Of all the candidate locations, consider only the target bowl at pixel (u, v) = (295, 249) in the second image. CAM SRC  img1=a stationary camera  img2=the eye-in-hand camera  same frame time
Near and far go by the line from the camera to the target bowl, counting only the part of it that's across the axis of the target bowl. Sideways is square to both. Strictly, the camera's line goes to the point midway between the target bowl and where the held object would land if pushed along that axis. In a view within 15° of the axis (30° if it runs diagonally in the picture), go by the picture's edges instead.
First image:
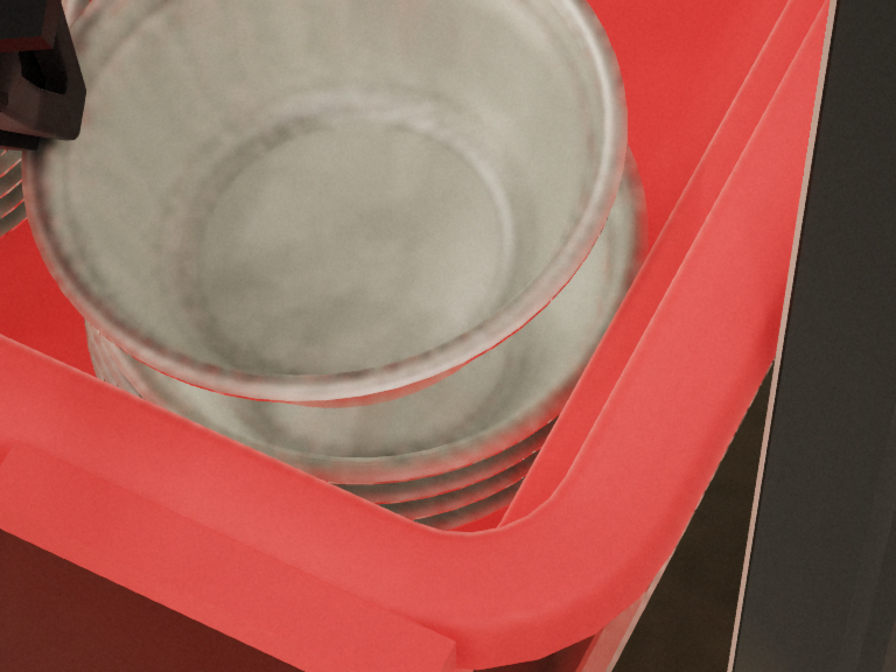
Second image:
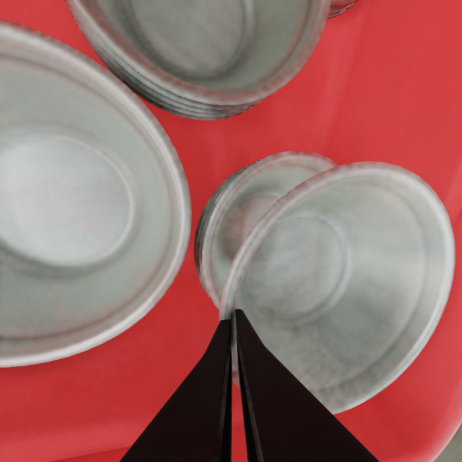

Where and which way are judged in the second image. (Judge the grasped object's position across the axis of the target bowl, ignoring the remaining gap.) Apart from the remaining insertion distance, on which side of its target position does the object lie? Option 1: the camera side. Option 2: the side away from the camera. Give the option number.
2

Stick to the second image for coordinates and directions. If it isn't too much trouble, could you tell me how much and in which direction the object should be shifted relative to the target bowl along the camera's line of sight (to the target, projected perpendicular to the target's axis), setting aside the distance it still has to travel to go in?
5.5 mm toward the camera

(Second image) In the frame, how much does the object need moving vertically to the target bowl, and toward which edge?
11.0 mm, toward the top edge

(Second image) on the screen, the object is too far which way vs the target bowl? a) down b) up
a

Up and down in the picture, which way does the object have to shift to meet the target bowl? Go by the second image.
Up

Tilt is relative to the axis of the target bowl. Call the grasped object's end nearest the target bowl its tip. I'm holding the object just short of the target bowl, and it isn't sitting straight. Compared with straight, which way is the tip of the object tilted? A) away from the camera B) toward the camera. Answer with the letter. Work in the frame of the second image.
A
